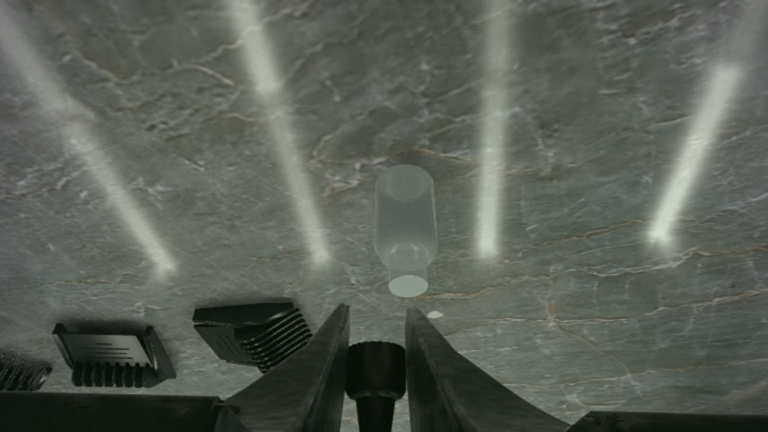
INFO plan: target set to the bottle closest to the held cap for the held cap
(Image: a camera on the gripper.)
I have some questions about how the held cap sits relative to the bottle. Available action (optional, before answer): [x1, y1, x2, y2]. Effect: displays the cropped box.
[220, 142, 510, 432]
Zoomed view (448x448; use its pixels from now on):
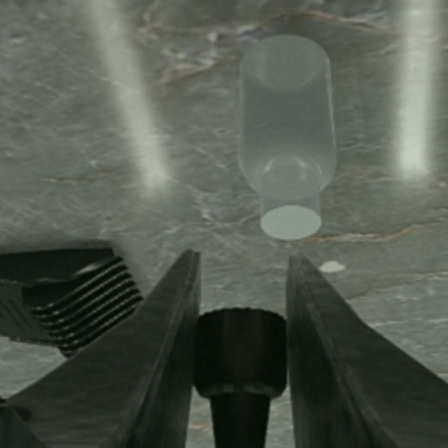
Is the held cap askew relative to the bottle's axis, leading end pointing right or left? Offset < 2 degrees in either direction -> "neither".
neither
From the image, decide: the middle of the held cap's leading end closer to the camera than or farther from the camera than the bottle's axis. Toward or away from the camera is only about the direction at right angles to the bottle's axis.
closer
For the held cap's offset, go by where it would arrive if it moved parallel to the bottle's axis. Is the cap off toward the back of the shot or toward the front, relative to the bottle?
Toward the front
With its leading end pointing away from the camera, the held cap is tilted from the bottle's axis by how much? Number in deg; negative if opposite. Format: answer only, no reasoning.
-11
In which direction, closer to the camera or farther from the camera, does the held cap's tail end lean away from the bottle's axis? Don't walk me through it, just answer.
farther
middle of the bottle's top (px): (290, 223)
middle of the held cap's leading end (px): (240, 320)
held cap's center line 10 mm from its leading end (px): (240, 381)
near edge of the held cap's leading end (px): (239, 307)
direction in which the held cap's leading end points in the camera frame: [0.00, -0.86, 0.50]
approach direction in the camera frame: [0.00, -0.75, 0.66]
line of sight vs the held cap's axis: 74 degrees
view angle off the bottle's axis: 56 degrees
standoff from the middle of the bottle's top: 23.4 mm
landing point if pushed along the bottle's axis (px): (242, 206)
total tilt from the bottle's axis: 11 degrees
